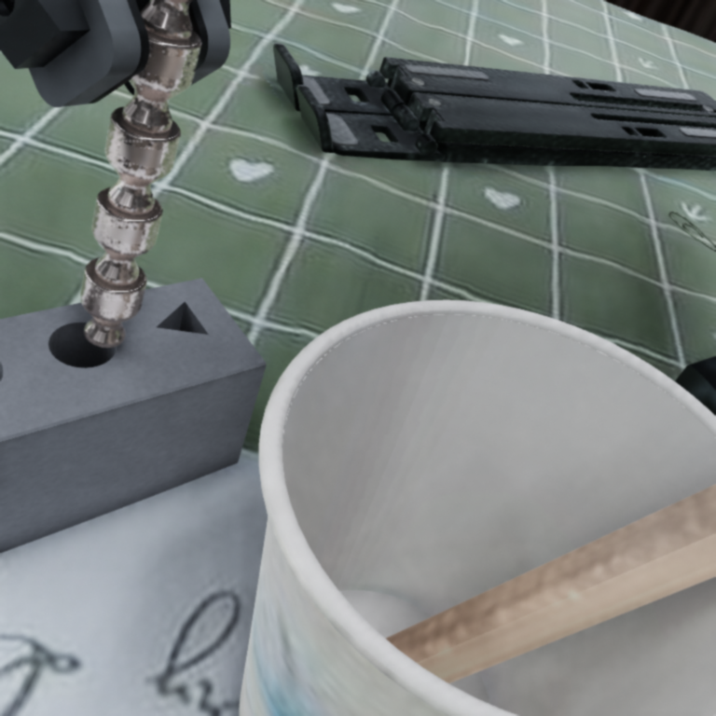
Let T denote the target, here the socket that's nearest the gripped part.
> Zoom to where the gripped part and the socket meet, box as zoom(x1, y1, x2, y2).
zoom(0, 130, 290, 420)
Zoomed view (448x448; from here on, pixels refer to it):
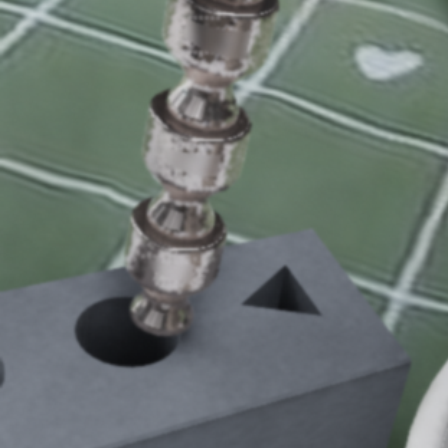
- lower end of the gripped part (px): [161, 317]
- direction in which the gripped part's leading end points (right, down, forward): [-0.34, 0.73, 0.59]
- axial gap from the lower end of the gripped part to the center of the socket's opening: 2 mm
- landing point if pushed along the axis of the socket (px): [159, 331]

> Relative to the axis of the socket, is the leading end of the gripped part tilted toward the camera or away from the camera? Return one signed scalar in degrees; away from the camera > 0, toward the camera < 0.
-4

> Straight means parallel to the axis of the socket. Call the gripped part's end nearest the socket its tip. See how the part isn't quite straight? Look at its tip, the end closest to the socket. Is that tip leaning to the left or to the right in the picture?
Left
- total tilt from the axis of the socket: 6°
